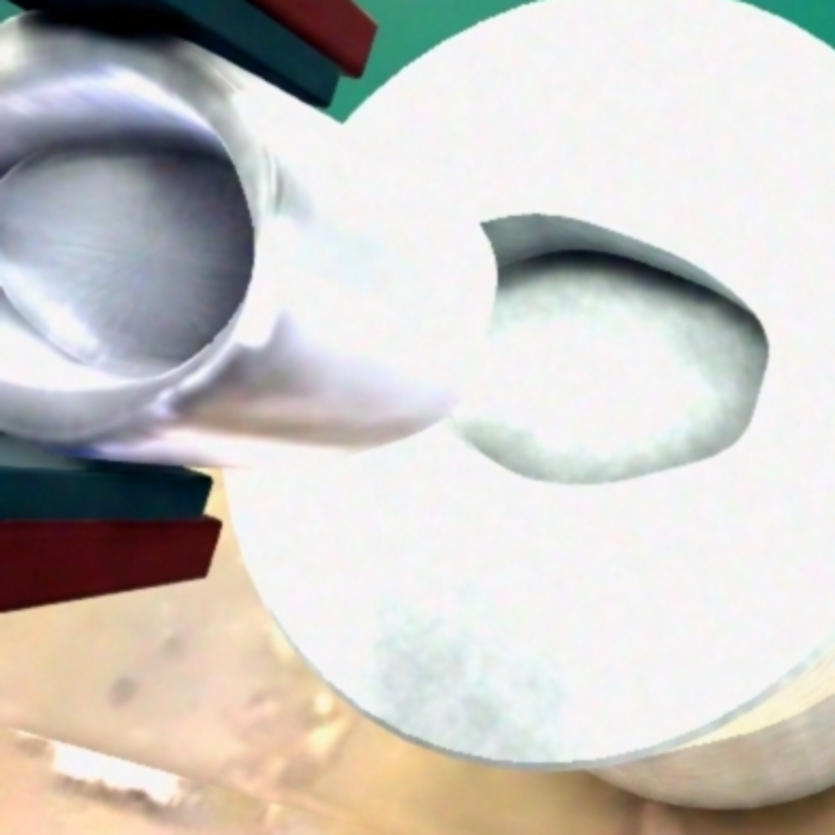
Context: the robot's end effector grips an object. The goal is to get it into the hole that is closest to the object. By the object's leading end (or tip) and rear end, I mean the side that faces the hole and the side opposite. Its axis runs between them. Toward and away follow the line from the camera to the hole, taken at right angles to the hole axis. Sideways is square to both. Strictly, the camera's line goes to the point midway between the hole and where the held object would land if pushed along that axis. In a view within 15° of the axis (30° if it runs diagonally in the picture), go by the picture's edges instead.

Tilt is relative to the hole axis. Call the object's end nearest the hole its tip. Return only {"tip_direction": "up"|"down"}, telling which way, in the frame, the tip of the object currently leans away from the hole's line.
{"tip_direction": "up"}
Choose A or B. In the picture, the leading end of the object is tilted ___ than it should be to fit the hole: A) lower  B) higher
B
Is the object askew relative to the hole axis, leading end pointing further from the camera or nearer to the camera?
nearer
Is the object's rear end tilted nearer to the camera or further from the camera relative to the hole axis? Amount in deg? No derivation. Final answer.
5° further
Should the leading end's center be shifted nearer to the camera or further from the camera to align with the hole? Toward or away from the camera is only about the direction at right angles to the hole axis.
nearer
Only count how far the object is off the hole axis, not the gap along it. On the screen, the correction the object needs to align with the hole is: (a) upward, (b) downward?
(a) upward
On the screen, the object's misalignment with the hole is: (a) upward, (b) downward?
(b) downward
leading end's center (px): [254, 287]
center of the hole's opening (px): [557, 346]
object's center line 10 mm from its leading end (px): [127, 248]
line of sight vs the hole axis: 33°
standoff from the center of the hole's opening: 34.5 mm
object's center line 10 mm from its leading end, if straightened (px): [143, 238]
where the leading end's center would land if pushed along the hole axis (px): [494, 394]
